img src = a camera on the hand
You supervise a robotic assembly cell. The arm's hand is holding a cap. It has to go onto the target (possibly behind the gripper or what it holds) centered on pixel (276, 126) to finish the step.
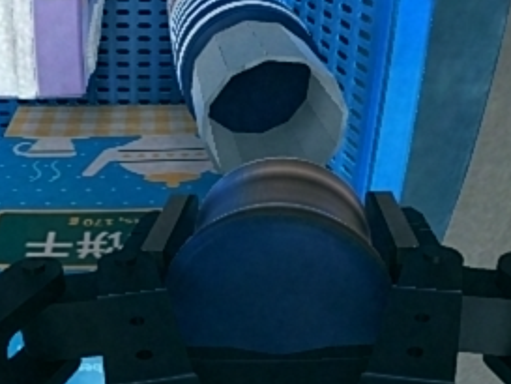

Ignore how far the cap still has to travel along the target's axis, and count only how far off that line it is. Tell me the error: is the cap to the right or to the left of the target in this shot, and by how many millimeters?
To the left, 10.0 millimeters
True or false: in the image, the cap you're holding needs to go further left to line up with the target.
False
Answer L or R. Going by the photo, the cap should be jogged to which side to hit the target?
R
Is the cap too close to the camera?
No.
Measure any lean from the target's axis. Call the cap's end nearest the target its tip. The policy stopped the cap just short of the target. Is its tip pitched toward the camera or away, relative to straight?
Its tip is pitched away from the camera.
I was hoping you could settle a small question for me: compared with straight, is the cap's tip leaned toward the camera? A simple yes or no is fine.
No
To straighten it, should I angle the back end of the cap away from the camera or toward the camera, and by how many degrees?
Away from the camera, 14 degrees
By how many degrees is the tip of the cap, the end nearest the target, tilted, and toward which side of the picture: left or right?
10° to the right
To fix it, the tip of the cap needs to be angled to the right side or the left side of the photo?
It needs to be angled to the left side.
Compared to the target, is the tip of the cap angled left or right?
Right.
